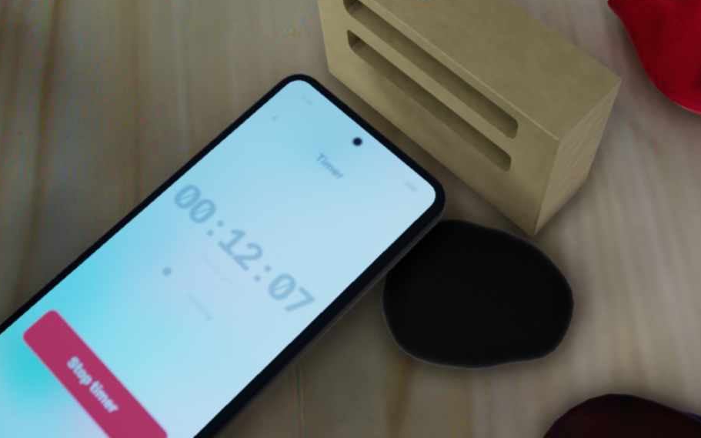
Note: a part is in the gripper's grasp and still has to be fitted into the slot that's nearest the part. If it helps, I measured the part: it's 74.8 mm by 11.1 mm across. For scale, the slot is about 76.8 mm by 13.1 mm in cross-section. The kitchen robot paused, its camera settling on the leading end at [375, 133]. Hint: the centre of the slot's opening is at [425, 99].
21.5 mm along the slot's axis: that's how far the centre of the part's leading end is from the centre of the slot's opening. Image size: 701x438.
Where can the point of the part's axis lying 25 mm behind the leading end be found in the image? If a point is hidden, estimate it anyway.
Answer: [323, 180]
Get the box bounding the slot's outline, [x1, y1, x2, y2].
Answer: [346, 27, 512, 174]
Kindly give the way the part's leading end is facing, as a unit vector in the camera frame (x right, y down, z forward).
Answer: [0.71, -0.66, 0.27]
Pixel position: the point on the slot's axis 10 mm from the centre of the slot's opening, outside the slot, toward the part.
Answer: [405, 117]
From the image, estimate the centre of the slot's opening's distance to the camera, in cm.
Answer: 32.6 cm
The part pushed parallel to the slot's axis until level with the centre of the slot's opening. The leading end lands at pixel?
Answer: [418, 93]
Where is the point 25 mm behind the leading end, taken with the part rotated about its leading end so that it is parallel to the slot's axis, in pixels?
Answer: [323, 180]
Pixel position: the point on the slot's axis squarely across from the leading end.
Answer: [382, 139]
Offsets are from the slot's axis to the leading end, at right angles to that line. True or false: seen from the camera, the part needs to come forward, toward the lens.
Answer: True
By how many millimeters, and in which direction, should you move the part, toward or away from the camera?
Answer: 1.5 mm toward the camera
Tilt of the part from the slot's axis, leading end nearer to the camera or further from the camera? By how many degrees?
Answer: 1 degree further
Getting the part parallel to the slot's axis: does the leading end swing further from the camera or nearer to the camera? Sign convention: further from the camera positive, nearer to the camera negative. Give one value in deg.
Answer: -1
